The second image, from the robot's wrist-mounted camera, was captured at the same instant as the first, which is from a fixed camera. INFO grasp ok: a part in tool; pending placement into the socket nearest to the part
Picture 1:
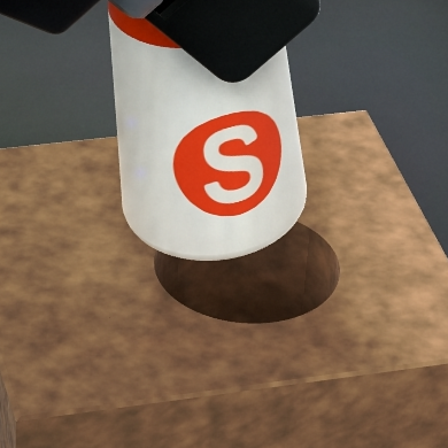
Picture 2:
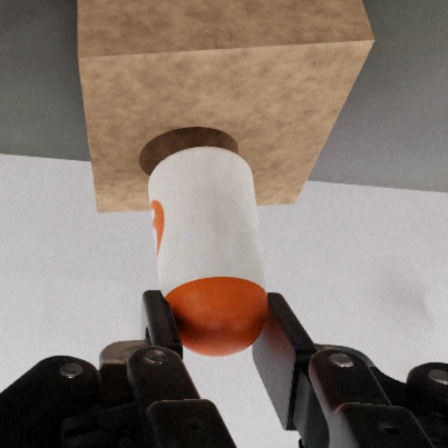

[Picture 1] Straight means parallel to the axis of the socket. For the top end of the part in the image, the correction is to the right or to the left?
right

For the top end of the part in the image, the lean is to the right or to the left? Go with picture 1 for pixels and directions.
left

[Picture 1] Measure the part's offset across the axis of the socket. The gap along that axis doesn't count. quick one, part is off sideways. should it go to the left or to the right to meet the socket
to the right

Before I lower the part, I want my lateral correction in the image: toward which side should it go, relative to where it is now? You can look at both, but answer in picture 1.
The right.

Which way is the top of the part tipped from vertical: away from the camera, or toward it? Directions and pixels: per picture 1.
toward

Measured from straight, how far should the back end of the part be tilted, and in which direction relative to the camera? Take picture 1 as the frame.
4°, away from the camera

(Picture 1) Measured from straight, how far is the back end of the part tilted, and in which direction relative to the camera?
4°, toward the camera
